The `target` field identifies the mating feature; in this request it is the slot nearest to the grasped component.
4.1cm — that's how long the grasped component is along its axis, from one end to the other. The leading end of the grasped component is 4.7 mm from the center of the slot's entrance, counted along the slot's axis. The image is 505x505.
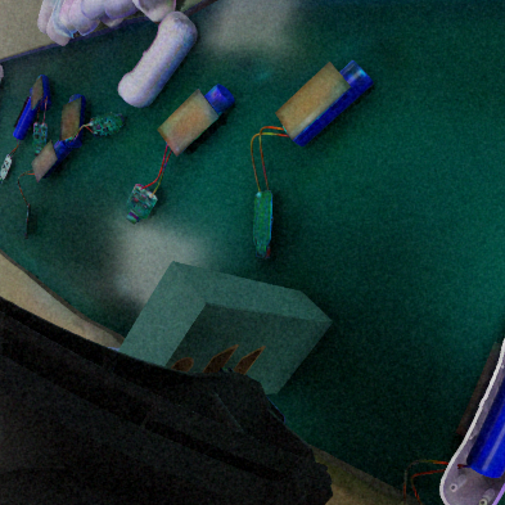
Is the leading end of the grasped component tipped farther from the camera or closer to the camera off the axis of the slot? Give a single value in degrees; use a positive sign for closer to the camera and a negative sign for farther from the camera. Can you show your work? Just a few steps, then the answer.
If it were straight, the grasped component would be seen about 62° from end-on
It's seen about 57° from end-on
Its back end leans 62 - 57 = 5° closer to the camera, so its leading end points farther from the camera
Final answer: -5
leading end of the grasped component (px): (219, 375)
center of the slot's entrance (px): (214, 367)
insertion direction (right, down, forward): [-0.60, -0.57, 0.56]
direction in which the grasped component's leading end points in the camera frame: [-0.60, -0.51, 0.62]
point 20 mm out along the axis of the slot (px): (238, 399)
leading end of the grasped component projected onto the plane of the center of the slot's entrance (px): (213, 367)
